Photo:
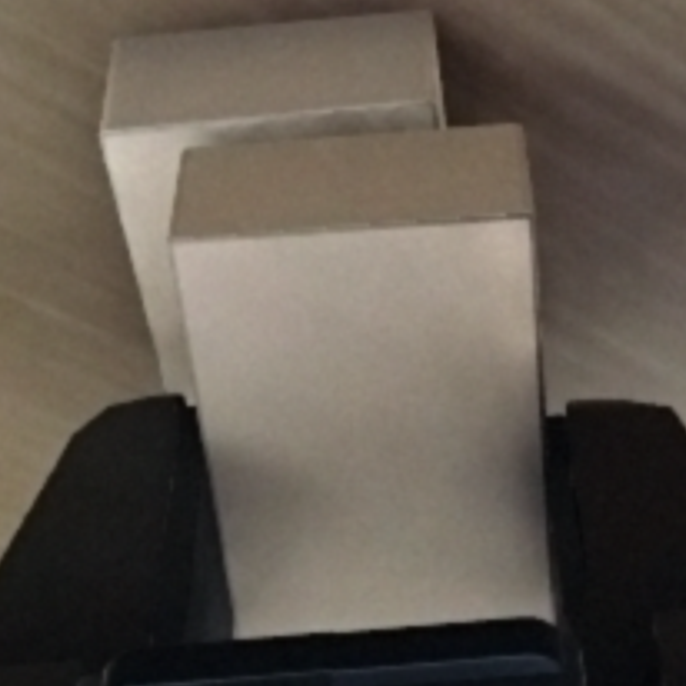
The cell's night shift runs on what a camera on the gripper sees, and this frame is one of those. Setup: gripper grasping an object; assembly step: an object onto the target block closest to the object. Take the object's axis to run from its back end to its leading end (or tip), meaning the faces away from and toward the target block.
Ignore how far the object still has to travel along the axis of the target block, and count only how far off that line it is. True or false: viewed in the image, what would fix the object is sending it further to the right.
False

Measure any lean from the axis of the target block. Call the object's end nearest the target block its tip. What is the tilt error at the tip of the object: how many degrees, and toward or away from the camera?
8° away from the camera

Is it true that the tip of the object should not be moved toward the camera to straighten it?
No
